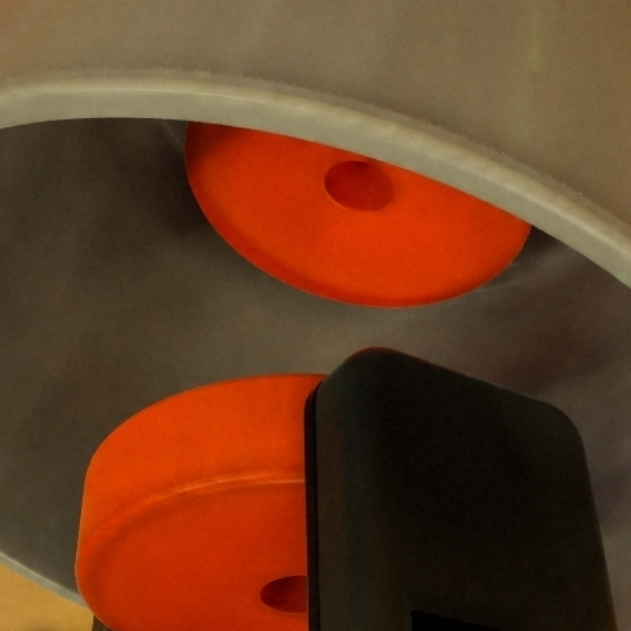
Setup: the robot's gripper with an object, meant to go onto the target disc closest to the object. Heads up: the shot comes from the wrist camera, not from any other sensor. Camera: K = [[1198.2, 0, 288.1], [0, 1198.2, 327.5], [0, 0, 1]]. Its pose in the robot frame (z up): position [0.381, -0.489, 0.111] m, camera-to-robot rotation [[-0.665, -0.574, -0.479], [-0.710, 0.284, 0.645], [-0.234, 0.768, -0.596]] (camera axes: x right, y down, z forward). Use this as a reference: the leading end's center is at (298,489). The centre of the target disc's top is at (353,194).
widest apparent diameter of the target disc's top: 359 px
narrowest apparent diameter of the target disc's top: 251 px
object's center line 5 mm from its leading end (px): (299,539)
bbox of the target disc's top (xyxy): [181, 50, 532, 311]
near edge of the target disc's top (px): (390,57)
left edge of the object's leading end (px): (85,474)
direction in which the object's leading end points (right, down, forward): [0.00, -0.79, 0.62]
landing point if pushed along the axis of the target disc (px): (372,215)
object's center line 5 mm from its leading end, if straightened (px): (285,538)
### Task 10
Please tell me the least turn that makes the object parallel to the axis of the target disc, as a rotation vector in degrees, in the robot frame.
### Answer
[-10, 9, 0]
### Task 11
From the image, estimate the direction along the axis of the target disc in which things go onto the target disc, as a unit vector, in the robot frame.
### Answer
[0.00, 0.00, -1.00]
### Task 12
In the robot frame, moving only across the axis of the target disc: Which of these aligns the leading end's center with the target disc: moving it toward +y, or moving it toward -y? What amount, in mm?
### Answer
0.2 mm -y
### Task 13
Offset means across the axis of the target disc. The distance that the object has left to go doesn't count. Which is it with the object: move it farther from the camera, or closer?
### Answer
Move it closer to the camera, 2.2 mm.
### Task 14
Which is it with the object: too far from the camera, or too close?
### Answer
Too far from the camera, 2.2 mm.
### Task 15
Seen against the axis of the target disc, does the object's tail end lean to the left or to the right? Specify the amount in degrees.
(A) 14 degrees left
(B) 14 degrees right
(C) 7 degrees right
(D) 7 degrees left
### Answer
B
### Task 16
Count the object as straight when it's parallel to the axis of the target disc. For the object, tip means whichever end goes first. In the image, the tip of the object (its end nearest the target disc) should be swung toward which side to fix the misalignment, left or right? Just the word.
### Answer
right
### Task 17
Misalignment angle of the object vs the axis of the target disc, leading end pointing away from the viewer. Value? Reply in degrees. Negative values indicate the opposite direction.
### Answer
2
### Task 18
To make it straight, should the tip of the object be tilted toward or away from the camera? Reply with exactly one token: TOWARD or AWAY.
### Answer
TOWARD
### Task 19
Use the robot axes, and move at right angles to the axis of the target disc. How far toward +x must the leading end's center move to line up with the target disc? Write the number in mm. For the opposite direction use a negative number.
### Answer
3.3
